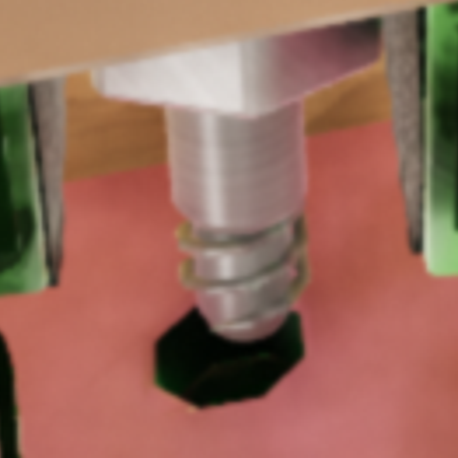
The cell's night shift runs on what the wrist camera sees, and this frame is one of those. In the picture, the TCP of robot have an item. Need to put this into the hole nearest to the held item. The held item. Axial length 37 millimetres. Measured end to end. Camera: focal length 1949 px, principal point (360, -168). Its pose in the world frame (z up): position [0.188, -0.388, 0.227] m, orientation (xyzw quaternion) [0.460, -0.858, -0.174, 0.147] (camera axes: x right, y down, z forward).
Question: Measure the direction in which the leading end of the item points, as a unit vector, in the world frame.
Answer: [-0.85, 0.51, 0.08]
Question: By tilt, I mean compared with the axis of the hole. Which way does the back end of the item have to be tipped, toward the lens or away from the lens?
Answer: Toward the lens
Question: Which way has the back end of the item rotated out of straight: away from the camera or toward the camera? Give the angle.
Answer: Away from the camera, 6°
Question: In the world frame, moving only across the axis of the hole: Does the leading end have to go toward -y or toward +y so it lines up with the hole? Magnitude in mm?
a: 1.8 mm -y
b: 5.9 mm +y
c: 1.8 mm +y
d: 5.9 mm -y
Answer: c
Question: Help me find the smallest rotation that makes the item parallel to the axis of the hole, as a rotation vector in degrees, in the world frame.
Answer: [-3, -6, 8]
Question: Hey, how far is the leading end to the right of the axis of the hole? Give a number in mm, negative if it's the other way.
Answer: 1.9
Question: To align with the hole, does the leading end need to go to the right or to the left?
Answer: left
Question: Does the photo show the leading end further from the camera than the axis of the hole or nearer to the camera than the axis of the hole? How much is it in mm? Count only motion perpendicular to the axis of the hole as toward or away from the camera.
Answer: nearer, 0.7 mm
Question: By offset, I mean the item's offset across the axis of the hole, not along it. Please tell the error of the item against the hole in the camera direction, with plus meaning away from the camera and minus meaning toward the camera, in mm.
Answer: -0.7 mm
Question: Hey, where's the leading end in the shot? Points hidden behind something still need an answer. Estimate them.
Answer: (247, 322)
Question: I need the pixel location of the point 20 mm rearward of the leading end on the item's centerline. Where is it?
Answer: (233, 85)
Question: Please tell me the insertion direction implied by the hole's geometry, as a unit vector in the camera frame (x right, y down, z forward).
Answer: [0.16, 0.87, 0.47]
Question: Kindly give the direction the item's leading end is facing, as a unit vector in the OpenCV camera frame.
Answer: [0.03, 0.93, 0.36]
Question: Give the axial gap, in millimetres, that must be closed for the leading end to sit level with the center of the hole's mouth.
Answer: 1.9 mm
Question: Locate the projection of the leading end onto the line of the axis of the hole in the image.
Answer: (222, 323)
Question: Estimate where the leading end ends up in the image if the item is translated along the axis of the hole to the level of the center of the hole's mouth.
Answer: (252, 341)
